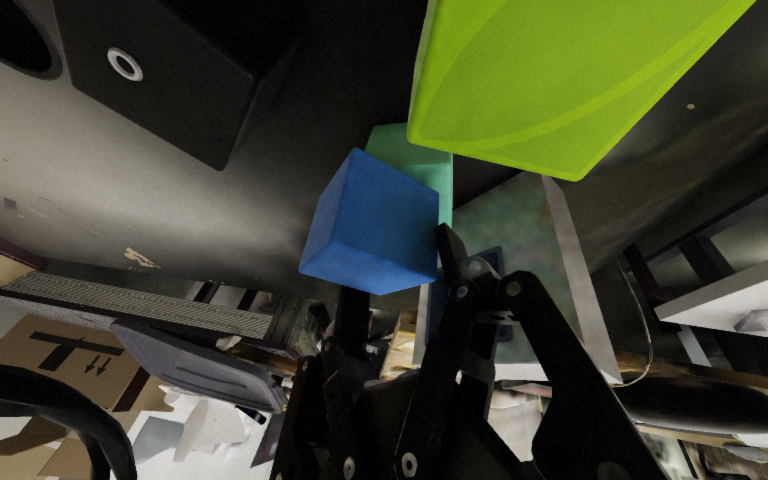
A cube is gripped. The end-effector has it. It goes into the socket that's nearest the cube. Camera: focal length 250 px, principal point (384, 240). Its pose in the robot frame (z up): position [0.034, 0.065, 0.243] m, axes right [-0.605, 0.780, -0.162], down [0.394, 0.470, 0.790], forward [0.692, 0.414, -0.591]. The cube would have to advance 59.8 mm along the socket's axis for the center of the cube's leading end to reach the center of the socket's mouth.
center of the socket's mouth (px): (461, 297)
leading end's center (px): (408, 247)
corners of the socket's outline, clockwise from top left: (432, 273), (498, 249), (506, 335), (426, 343)
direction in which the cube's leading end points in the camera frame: [0.85, 0.33, 0.41]
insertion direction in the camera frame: [0.78, 0.47, 0.41]
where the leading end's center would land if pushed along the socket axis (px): (468, 284)
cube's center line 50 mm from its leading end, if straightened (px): (342, 206)

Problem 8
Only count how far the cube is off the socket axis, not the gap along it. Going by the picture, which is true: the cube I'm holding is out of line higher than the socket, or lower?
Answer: higher

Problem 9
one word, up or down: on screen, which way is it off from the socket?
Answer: up

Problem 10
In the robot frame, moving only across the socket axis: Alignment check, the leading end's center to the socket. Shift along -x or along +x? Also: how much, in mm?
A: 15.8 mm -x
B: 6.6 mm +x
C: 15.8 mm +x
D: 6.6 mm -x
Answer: B

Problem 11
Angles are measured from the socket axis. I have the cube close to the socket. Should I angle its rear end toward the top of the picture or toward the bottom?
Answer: Top

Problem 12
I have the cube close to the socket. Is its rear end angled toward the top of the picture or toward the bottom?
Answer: Bottom

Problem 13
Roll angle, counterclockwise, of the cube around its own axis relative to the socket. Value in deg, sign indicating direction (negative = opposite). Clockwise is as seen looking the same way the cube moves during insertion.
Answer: -6

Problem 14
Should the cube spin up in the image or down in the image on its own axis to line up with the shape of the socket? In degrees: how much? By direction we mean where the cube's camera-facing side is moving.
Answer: up, 6°

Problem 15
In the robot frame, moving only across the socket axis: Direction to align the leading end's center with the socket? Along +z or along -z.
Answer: +z

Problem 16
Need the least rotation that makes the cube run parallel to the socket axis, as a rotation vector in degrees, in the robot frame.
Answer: [7, 0, -6]

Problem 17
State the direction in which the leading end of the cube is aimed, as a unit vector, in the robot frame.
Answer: [-0.10, 0.99, -0.12]

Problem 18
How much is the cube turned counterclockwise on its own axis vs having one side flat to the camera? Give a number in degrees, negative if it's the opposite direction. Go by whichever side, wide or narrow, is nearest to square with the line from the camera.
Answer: +28
